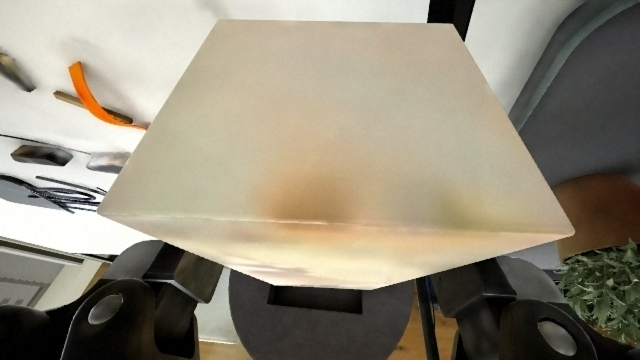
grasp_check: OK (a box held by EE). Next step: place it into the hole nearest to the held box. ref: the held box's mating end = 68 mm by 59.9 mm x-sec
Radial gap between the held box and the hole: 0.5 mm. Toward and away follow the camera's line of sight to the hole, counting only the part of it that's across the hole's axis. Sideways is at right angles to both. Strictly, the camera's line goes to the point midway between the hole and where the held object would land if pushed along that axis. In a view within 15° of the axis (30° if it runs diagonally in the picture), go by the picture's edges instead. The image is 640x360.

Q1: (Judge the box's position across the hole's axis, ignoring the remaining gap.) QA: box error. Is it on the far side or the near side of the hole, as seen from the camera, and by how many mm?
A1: Far side, 8.7 mm

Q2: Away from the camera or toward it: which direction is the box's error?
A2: Away from the camera.

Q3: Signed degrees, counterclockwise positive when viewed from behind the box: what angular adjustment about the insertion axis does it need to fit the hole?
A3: -3

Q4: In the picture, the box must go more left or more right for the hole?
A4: More left

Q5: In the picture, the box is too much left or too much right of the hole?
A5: Too much right

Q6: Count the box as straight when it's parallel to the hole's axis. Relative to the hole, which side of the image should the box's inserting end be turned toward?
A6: Right

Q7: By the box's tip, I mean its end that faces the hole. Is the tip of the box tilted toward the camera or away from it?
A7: away
